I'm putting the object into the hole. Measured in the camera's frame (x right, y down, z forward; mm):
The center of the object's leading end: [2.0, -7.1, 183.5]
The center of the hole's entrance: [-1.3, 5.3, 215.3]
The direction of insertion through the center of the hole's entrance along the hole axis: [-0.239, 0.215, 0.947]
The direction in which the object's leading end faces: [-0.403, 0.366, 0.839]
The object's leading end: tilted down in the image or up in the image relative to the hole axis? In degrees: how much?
down, 10°
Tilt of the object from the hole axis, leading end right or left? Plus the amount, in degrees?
left, 10°
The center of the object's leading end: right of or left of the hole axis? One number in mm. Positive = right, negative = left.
-4.9
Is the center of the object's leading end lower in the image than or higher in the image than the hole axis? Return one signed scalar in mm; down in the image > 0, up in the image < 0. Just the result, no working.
-5.0
